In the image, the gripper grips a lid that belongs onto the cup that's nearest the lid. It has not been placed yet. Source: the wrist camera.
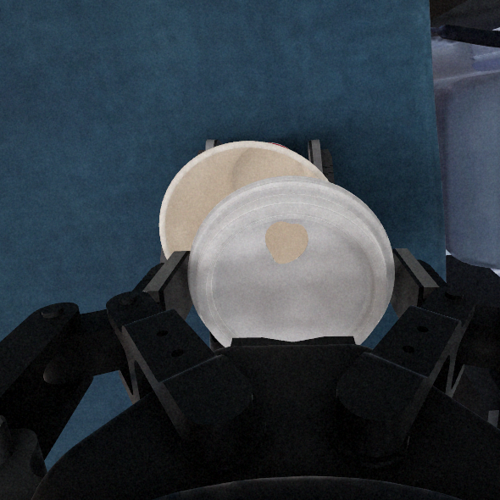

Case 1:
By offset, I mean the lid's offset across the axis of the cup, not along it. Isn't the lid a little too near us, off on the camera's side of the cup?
No
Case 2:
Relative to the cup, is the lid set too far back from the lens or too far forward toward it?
Too far back from the lens, 10.2 mm.
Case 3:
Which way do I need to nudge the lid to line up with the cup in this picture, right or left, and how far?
Left, 18.5 mm
